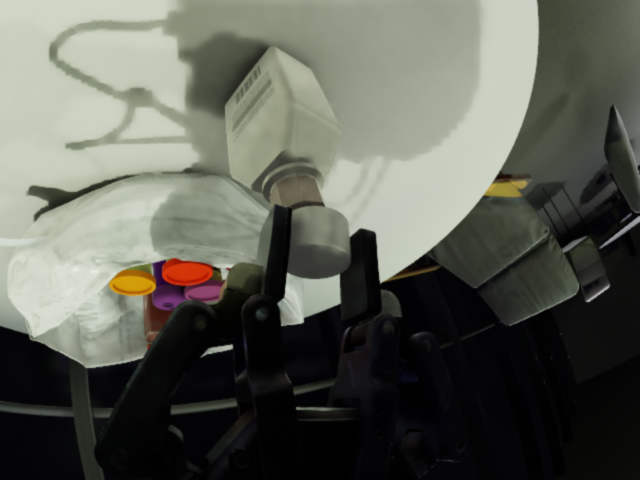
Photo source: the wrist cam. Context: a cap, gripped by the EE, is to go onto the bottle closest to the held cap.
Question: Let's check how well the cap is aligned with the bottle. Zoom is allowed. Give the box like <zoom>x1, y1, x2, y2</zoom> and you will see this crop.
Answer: <zoom>270, 180, 390, 300</zoom>
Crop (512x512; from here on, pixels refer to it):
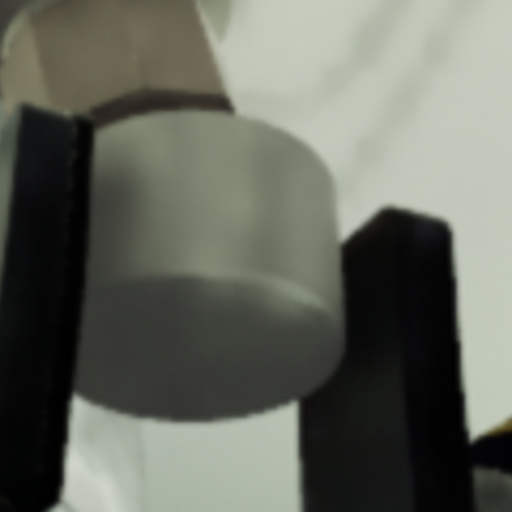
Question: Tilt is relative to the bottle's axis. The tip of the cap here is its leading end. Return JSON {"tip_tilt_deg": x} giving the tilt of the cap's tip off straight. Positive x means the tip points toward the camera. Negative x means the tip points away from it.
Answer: {"tip_tilt_deg": -7.9}
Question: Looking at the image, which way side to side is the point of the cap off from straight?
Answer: Right
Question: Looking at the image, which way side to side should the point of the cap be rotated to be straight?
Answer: Left
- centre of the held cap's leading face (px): [191, 205]
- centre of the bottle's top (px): [137, 161]
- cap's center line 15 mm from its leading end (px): [191, 330]
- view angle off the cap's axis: 53.6°
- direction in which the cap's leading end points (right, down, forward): [-0.01, -0.83, 0.56]
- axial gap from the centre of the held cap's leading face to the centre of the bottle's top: 6 mm
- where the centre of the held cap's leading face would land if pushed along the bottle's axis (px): [176, 155]
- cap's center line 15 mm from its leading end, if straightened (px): [229, 333]
